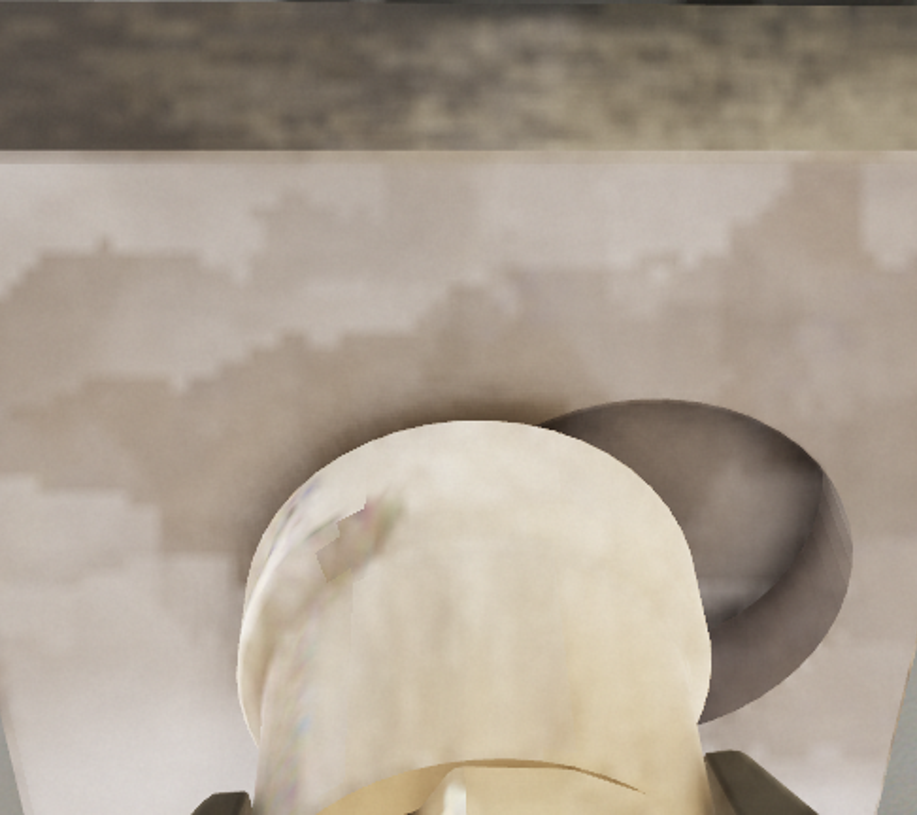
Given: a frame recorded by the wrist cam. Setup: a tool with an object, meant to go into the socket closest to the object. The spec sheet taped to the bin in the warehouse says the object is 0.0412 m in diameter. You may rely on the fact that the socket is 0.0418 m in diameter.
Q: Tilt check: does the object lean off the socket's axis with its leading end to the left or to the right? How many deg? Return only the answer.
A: 0 deg
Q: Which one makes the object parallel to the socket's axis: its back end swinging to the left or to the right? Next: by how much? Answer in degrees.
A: 0 deg
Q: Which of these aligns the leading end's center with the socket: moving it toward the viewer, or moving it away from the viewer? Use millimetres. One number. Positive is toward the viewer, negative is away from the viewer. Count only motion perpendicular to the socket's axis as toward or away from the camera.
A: -3.5
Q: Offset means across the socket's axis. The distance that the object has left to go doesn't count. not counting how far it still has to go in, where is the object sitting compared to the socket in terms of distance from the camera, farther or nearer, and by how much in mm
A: nearer, 3.5 mm
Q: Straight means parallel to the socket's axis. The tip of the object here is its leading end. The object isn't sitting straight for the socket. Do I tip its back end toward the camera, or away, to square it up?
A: Away
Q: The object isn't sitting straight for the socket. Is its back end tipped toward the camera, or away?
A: Toward
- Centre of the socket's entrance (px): (635, 582)
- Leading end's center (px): (472, 606)
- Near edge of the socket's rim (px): (621, 400)
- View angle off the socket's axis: 42 deg
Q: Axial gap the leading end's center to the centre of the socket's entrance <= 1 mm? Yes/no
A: No
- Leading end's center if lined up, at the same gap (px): (641, 615)
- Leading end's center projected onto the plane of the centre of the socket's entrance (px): (470, 573)
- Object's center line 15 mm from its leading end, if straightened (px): (478, 729)
